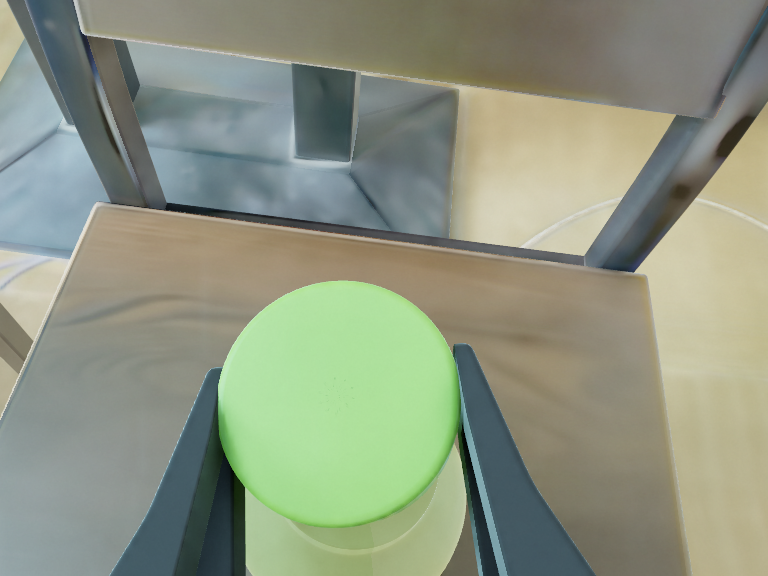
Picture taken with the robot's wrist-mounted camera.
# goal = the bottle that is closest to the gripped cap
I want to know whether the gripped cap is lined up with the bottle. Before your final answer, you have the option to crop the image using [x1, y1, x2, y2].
[230, 216, 590, 576]
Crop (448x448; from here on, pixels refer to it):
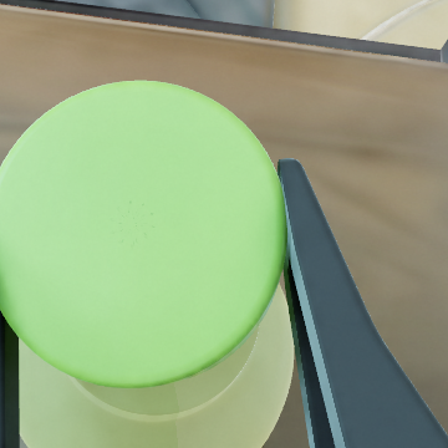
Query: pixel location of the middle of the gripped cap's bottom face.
(149, 243)
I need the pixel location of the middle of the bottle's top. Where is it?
(156, 300)
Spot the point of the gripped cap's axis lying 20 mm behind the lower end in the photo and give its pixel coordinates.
(134, 225)
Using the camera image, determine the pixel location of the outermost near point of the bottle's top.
(138, 414)
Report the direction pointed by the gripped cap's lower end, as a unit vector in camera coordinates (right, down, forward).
[0.07, 0.32, 0.94]
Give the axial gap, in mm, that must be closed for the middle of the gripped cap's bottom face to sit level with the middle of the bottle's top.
Unclear from nearly end-on: roughly 5 to 22 mm. A side view would help.
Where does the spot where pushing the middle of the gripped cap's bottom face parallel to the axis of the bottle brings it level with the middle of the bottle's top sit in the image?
(146, 267)
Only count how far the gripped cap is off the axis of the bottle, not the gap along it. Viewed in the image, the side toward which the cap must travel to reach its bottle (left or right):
Right
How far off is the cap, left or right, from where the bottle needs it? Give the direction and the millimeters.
3.0 mm left
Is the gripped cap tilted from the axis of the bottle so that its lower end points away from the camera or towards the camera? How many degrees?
Away, 11 degrees
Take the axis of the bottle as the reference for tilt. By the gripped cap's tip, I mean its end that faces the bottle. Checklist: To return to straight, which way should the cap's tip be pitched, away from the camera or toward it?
The tip should be pitched 11° toward the camera.
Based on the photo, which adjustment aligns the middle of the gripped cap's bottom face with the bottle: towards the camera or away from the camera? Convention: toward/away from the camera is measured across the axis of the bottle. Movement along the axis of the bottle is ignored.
Towards
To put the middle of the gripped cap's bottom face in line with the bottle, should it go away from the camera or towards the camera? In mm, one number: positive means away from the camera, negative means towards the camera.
-6.2
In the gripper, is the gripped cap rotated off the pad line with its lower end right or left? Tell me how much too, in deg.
Right, 2 degrees
